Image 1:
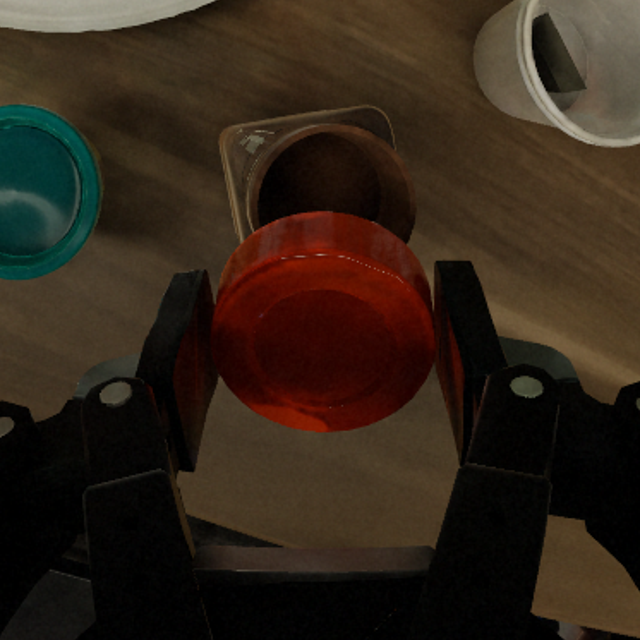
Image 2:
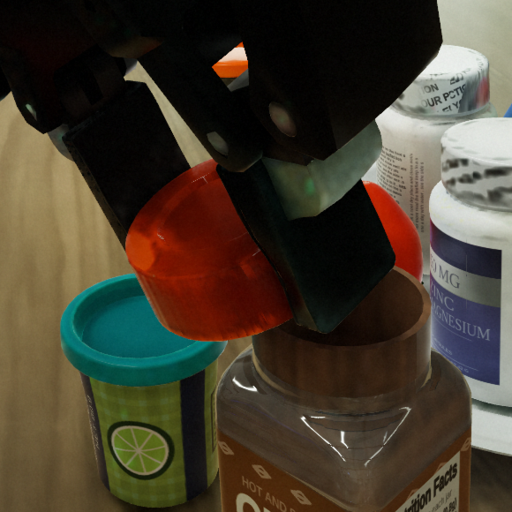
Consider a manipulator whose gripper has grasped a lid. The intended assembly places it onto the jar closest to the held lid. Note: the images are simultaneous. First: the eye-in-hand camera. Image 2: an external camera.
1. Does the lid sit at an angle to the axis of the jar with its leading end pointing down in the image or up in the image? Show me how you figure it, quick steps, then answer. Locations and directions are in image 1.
Leading end at (324, 307)
10 mm back along its center line: (323, 335)
If it were straight, that would be at (332, 320)
The difference has a component of 15.6 px down in the image
At about 4.95 px/mm, that's 15.6 / 4.95 = 3.2 mm
Its rear end leans asin(3.2 / 10) = 19° that way, so its leading end points up in the image
=> Up
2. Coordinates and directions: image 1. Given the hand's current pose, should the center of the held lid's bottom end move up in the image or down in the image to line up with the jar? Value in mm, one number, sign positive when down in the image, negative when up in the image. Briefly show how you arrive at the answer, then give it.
Leading end at (324, 307), jar at (335, 207)
Gap along the axis ≈ 13.2 mm
Pushed straight on, it lands at (315, 292)
Its miss has a component of 84.0 px down in the image
Scale that way ≈ 4.44 px/mm
Offset = 84.0 / 4.44 = 18.9 mm
=> -18.9
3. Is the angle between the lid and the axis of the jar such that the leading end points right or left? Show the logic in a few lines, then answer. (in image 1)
Leading end at (324, 307)
10 mm back along its center line: (323, 335)
If it were straight, that would be at (332, 320)
The difference has a component of 8.6 px left
At about 5.1 px/mm, that's 8.6 / 5.1 = 1.7 mm
Its rear end leans asin(1.7 / 10) = 10° that way, so its leading end points right
=> Right
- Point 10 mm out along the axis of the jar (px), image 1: (343, 213)
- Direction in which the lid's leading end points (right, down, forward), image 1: [0.01, -0.54, 0.84]
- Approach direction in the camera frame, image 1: [-0.17, -0.25, 0.95]
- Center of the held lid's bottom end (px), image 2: (251, 264)
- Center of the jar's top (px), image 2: (338, 297)
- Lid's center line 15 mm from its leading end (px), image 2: (220, 205)
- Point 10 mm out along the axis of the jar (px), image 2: (337, 256)
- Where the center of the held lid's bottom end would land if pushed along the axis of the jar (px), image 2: (254, 320)
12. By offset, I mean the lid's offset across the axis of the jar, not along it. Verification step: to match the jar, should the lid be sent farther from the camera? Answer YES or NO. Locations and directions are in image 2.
YES
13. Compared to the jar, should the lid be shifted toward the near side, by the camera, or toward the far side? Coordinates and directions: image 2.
Toward the far side, 8.9 mm.
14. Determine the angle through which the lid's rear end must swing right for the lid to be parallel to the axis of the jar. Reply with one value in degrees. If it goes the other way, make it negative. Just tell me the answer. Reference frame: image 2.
+20
